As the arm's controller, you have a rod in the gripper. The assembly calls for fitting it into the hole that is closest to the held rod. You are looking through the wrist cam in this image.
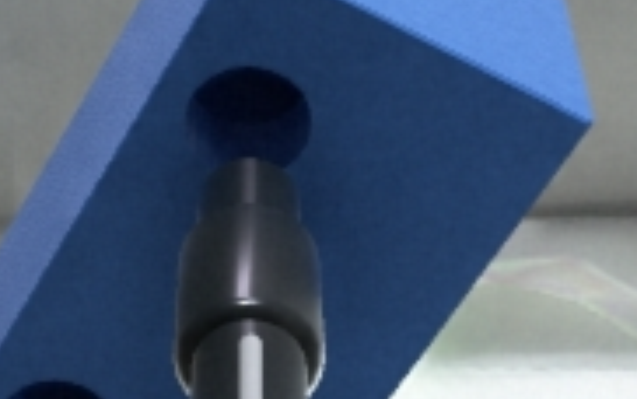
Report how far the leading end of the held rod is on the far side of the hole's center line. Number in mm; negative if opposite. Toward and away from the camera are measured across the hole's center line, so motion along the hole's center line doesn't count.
+6.4
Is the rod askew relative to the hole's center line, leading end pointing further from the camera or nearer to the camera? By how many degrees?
further, 2°
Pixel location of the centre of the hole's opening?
[248, 123]
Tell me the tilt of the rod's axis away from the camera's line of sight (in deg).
30°
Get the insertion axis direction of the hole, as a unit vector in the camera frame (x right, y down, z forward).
[0.00, -0.59, 0.81]
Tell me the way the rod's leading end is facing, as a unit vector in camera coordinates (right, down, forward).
[0.00, -0.56, 0.83]
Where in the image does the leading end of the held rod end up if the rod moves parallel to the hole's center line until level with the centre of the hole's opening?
[249, 164]
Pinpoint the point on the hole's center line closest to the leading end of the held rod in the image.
[248, 156]
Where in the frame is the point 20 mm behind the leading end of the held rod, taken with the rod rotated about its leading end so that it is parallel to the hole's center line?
[249, 281]
